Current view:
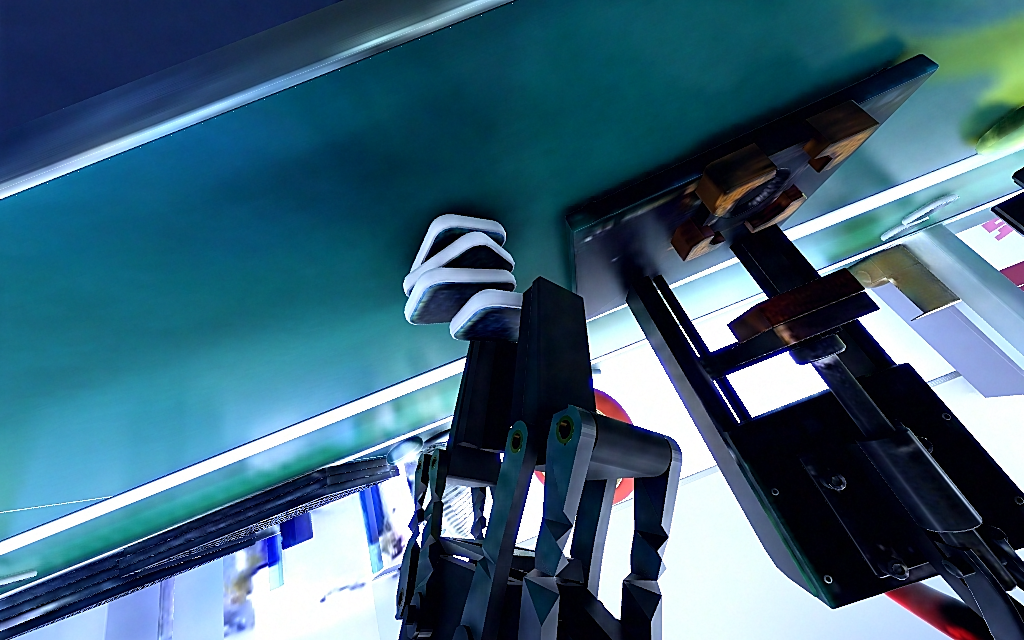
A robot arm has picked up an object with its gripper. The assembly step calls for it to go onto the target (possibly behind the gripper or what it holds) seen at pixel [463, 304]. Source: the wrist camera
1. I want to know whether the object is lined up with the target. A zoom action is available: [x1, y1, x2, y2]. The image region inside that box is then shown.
[340, 120, 640, 420]
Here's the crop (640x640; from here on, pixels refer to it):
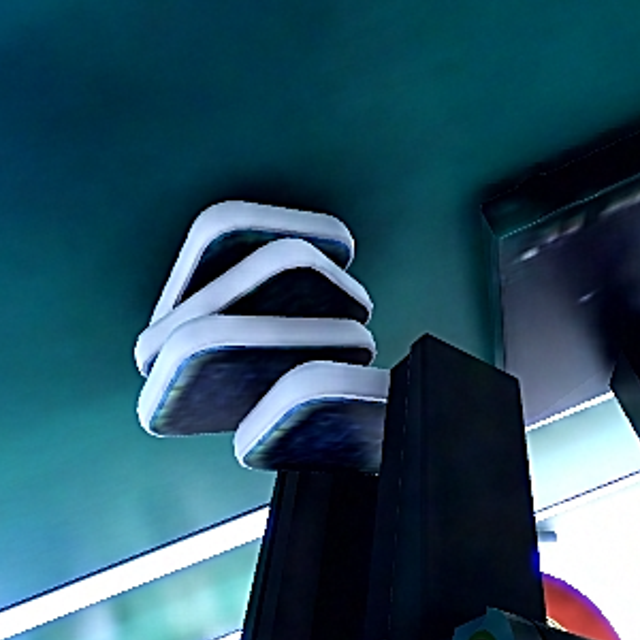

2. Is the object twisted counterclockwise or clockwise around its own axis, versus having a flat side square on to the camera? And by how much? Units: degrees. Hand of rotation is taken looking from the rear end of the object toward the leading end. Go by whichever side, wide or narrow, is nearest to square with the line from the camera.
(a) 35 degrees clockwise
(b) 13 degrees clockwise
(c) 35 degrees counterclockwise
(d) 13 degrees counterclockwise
a

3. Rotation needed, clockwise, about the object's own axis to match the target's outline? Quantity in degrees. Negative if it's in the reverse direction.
-1

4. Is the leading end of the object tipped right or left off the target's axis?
Right

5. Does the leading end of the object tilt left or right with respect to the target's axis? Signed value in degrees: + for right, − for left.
10

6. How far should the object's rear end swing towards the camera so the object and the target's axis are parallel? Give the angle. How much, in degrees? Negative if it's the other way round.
-1

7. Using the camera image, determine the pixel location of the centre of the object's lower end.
x=355, y=398

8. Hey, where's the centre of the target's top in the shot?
x=263, y=393

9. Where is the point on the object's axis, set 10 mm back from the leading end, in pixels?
x=363, y=440

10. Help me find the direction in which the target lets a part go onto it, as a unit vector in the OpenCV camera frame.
[-0.34, -0.87, 0.36]

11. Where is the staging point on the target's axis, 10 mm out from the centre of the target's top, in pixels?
x=277, y=433

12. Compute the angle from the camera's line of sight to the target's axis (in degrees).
63

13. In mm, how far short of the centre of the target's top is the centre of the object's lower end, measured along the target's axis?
8.4 mm

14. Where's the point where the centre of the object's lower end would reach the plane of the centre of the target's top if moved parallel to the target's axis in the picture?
x=342, y=366
